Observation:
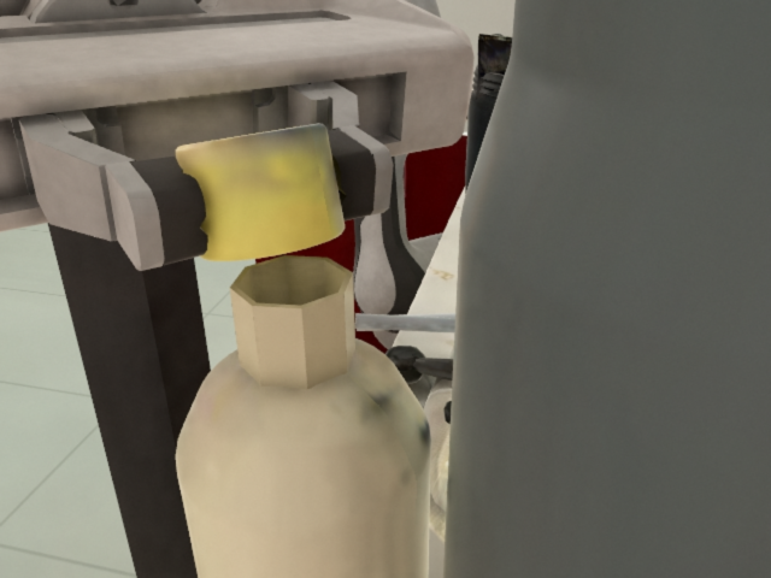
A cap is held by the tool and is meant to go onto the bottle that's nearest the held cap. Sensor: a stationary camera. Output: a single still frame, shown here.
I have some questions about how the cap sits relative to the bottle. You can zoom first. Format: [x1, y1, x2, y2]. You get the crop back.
[150, 120, 400, 370]
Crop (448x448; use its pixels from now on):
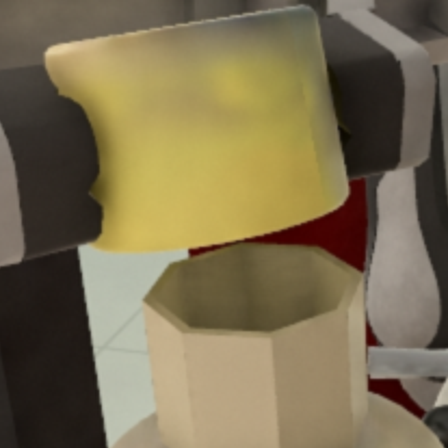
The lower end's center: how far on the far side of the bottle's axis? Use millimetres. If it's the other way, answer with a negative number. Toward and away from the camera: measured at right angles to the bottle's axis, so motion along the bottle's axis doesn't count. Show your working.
Lower end at (220,222), bottle at (255,286)
Gap along the axis ≈ 7.5 mm
Pushed straight on, it lands at (225,274)
Its miss has a component of 14.2 px to the far side
Scale that way ≈ 3.36 px/mm
Offset = 14.2 / 3.36 = 4.2 mm
=> 4.2
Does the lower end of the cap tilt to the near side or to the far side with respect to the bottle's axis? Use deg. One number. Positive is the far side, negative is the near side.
-14
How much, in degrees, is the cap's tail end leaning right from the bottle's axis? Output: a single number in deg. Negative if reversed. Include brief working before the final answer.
Lower end at (220,222)
20 mm back along its center line: (189,65)
If it were straight, that would be at (207,69)
The difference has a component of 18.4 px left
At about 8.28 px/mm, that's 18.4 / 8.28 = 2.2 mm
Its tail end leans asin(2.2 / 20) = 6° that way, so its lower end points right
=> -6
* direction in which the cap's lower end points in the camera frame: [0.15, 0.96, 0.25]
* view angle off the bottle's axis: 64 degrees
